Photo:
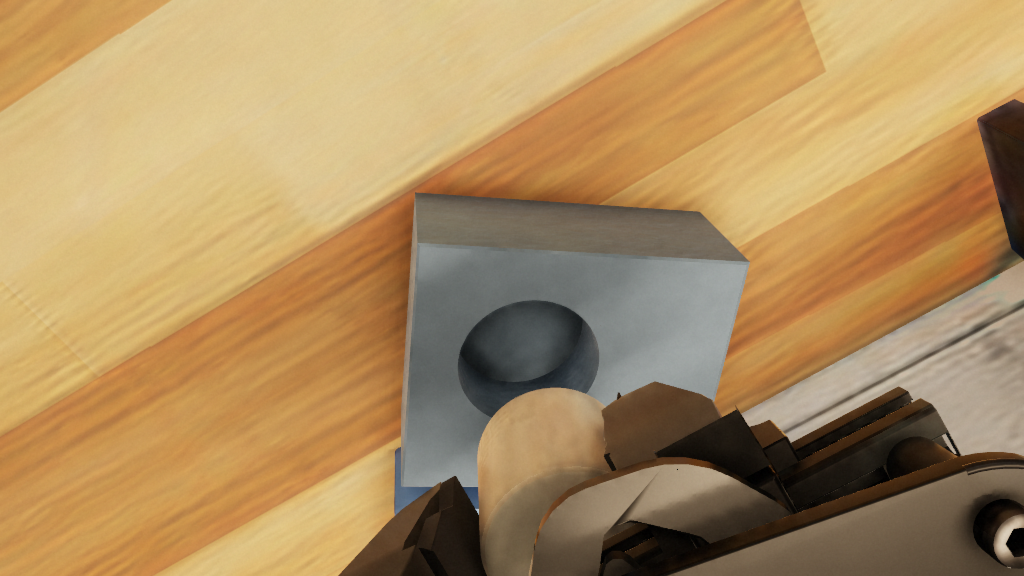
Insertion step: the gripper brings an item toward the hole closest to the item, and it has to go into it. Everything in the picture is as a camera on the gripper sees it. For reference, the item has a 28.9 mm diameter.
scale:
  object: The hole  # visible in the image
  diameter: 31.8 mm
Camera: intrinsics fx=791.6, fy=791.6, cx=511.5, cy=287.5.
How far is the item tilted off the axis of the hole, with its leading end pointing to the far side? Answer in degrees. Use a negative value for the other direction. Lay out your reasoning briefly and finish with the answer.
If it were straight, the item would be seen about 38° from end-on
It's seen about 30° from end-on
Its back end leans 38 - 30 = 8° to the near side, so its leading end points to the far side
=> 8
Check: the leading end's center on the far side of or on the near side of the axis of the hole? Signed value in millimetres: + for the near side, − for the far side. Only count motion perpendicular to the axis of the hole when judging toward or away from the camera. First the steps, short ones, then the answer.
Leading end at (551, 453), hole at (529, 364)
Gap along the axis ≈ 26.8 mm
Pushed straight in, it lands at (531, 380)
Its miss has a component of 15.9 px to the far side
Scale that way ≈ 3.8 px/mm
Offset = 15.9 / 3.8 = 4.2 mm
=> -4.2
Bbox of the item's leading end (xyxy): [477, 385, 624, 517]
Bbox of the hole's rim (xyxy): [457, 300, 598, 424]
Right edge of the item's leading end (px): (623, 434)
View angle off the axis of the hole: 32°
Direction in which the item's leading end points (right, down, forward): [-0.06, -0.29, 0.95]
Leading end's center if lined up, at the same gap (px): (549, 435)
